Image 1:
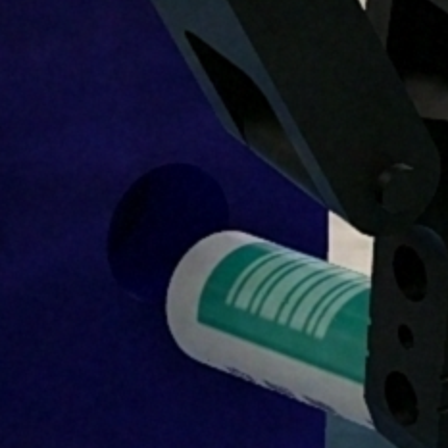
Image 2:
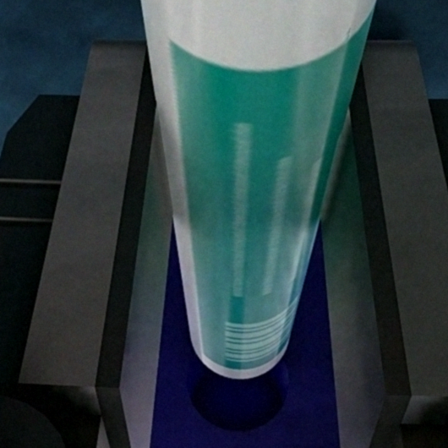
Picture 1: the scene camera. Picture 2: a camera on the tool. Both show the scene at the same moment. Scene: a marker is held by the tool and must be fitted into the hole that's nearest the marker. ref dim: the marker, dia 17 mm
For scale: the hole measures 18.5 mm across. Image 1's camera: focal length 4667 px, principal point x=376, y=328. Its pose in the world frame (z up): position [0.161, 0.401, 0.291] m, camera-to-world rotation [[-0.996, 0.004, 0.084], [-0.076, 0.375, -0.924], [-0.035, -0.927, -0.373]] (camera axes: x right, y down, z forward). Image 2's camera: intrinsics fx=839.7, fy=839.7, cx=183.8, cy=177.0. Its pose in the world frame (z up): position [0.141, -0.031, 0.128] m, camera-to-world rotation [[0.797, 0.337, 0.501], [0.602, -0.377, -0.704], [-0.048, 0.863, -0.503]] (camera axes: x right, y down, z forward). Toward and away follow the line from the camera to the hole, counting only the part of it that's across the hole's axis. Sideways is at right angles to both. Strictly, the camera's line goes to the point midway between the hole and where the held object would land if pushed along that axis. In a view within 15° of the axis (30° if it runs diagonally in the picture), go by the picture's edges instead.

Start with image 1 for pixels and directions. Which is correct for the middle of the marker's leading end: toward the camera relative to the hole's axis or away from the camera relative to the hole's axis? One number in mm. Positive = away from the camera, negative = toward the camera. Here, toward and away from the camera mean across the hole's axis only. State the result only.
2.7

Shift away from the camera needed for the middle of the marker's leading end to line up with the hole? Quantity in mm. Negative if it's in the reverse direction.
-2.7

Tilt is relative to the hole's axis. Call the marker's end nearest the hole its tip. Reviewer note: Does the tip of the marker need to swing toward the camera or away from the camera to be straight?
The tip needs to swing 3° toward the camera.

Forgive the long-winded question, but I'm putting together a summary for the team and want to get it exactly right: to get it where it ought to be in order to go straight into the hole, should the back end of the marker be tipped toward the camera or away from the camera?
Away

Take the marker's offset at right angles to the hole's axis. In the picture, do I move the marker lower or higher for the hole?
Move it higher in the picture.

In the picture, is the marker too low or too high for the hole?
It's too low in the picture.

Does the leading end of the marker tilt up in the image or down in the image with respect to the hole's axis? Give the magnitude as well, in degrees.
Down, 4°
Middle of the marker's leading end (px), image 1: x=222, y=297
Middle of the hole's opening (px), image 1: x=168, y=233
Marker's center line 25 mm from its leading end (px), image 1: x=334, y=338
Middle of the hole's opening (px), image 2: x=237, y=379
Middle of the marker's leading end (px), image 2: x=239, y=329
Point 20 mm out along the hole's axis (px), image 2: x=237, y=342
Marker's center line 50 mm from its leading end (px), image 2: x=245, y=218
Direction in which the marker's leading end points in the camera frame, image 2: [0.05, 0.43, 0.90]
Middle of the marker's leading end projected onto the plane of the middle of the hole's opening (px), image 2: x=239, y=352
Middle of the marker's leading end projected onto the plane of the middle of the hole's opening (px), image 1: x=169, y=270
